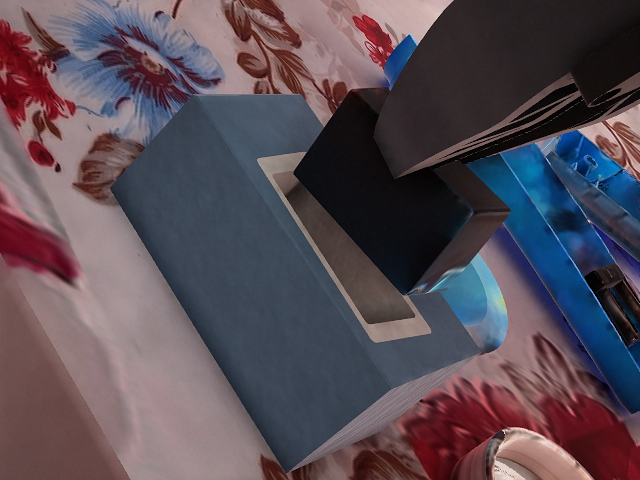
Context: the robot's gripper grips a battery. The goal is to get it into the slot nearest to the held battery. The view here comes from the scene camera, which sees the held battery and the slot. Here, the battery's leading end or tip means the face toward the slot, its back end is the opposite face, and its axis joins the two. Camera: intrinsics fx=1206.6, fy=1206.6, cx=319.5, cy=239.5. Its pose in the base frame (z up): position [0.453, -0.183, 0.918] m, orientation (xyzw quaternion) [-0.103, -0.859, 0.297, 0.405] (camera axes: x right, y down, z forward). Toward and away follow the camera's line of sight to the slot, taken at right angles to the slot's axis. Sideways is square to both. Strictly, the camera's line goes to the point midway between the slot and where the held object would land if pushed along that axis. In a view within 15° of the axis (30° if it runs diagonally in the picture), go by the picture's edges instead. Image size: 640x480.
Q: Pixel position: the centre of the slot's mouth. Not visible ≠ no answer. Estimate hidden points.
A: (341, 245)
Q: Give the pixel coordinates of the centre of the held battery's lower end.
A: (365, 231)
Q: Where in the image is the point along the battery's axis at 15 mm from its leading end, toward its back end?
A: (401, 184)
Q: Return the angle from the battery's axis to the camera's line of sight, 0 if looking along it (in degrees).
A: 64.7 degrees
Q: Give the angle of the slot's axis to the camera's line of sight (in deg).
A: 60.8 degrees
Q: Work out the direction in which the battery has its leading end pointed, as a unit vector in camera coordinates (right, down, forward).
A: [-0.53, 0.72, 0.45]
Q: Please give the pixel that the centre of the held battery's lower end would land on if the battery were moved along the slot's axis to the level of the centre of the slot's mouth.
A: (344, 251)
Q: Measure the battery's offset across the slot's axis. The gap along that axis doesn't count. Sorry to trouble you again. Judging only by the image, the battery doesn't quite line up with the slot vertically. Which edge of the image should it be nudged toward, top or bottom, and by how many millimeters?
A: Top, 1.5 mm
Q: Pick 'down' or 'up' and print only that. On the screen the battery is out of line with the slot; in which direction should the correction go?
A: up
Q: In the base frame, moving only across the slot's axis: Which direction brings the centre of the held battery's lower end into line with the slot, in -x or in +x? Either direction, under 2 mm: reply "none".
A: none
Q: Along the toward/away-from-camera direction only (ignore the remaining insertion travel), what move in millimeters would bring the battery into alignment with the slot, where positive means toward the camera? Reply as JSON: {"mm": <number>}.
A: {"mm": -0.8}
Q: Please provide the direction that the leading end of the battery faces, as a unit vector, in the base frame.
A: [-0.04, 0.16, -0.99]
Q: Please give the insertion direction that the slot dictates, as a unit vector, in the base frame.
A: [0.00, 0.00, -1.00]
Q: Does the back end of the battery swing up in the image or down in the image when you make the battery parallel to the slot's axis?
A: Down
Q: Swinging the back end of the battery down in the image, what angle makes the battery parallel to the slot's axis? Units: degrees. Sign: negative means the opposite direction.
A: 9.3
